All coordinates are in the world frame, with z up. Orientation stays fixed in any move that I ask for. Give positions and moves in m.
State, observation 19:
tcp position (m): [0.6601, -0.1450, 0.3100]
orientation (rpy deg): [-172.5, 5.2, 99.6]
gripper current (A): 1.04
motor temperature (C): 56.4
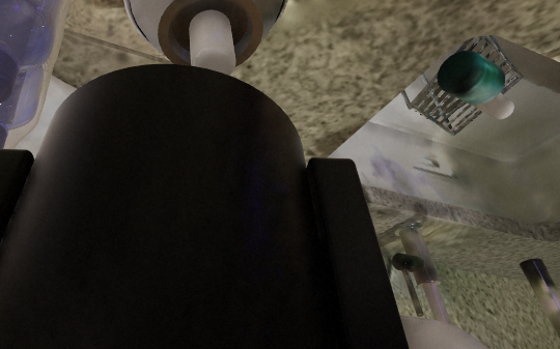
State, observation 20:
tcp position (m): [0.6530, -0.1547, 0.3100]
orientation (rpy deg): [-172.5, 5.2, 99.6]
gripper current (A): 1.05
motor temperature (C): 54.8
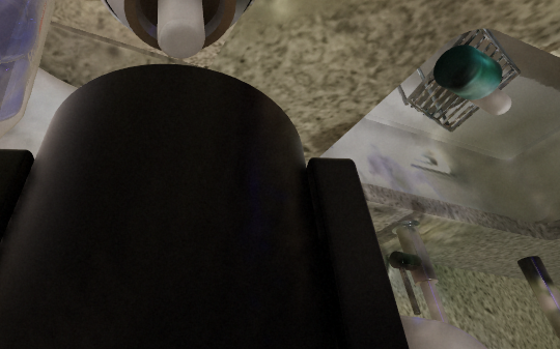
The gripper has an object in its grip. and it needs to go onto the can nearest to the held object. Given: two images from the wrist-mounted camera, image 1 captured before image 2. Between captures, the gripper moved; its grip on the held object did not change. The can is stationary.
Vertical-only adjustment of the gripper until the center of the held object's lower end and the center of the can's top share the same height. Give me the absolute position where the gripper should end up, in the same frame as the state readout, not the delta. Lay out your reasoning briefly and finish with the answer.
Now at [0.6530, -0.1547, 0.3100]
Move by [0.0000, 0.0000, -0.0361]
x: 0.6530 + 0.0000 = 0.6530
y: -0.1547 + 0.0000 = -0.1547
z: 0.3100 - 0.0361 = 0.2739
Final answer: [0.6530, -0.1547, 0.2739]
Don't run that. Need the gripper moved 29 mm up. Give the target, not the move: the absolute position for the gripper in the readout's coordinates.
[0.6530, -0.1547, 0.3390]
